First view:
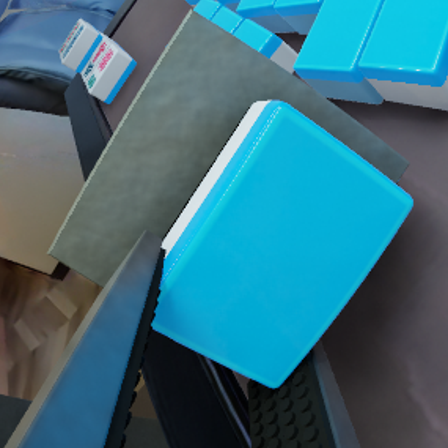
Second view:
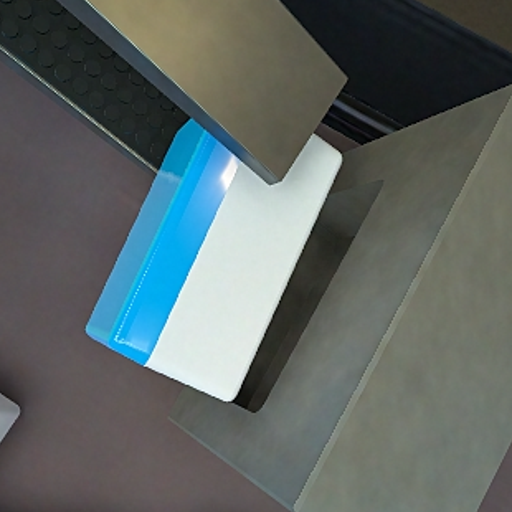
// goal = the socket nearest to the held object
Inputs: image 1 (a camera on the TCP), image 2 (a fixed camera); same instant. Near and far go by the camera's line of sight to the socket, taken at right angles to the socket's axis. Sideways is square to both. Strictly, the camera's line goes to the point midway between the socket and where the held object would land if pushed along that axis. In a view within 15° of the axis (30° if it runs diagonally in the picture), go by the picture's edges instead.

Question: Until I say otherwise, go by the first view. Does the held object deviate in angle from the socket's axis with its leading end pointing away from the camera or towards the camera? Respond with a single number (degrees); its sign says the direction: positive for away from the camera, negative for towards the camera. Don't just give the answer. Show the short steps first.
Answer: If it were straight, the held object would be seen about 21° from end-on
It's seen about 19° from end-on
Its rear end leans 21 - 19 = 2° towards the camera, so its leading end points away from the camera
Answer: 2
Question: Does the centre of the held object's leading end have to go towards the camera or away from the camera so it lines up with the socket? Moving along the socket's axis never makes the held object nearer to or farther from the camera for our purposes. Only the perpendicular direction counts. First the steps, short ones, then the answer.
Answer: The first view: leading end at (259, 228), socket at (257, 225)
The second view: leading end at (253, 280), socket at (280, 293)
Let g be the gap along the axis, d the offset away from the first view's camera, and s the offset to the right in the first view
s ≈ 0.2 mm
In the first view it looks 0.9 mm out along the axis: 0.35 g + 0.94 d = 0.9
In the second view it looks 6.2 mm out along the axis: 0.93 g + 0.35 d + 0.15 s = 6.2
Solving: g = 7.3 mm, d = -1.8 mm
Answer: Away
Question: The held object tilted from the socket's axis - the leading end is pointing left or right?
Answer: Left
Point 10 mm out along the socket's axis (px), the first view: (261, 238)
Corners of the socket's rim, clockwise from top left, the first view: (253, 99), (369, 180), (257, 329), (144, 265)
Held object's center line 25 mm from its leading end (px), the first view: (282, 264)
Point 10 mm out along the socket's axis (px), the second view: (244, 268)
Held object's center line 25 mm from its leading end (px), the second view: (147, 220)
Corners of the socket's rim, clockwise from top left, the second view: (296, 204), (387, 177), (258, 415), (195, 385)
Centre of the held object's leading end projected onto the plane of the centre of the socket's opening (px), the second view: (280, 298)
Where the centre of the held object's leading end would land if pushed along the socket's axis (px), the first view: (256, 218)
